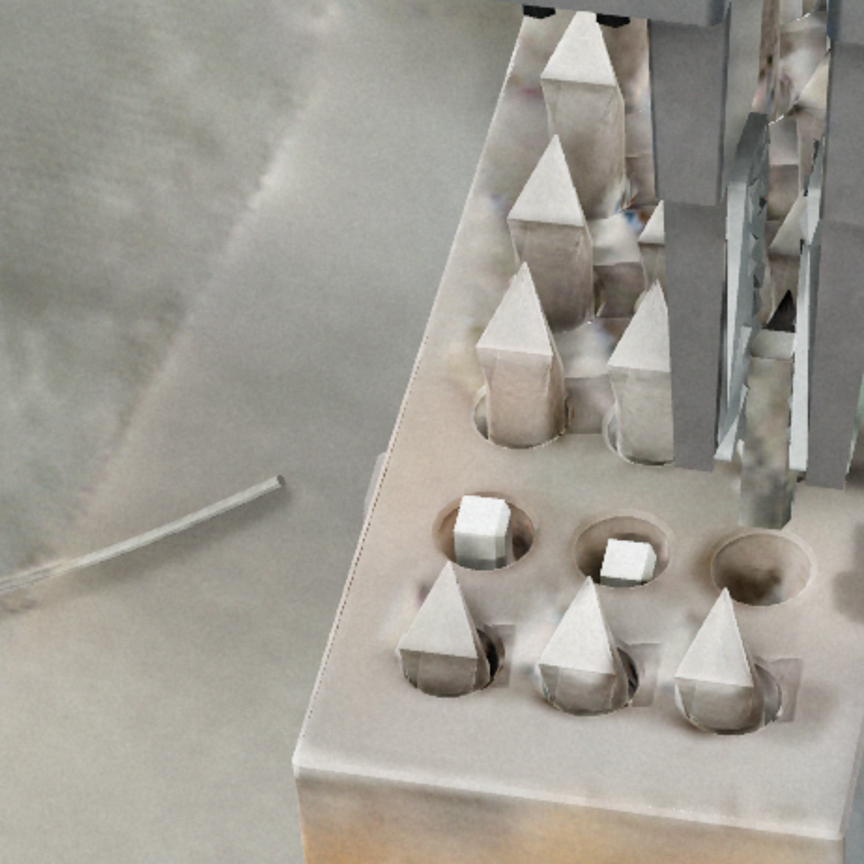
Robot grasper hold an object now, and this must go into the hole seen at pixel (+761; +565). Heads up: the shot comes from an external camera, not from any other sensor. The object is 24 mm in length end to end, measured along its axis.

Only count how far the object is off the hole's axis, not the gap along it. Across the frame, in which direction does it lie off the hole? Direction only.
right

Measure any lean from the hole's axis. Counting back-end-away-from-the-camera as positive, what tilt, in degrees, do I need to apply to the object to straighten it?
-12 degrees

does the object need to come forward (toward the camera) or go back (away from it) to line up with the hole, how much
back, 6.0 mm

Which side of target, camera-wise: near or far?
Near.

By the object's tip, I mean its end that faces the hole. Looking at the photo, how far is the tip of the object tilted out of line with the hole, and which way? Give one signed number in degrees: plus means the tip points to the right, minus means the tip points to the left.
-3°

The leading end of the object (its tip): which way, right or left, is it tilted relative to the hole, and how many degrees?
Left, 3°

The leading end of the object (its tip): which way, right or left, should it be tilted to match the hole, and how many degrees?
Right, 3°
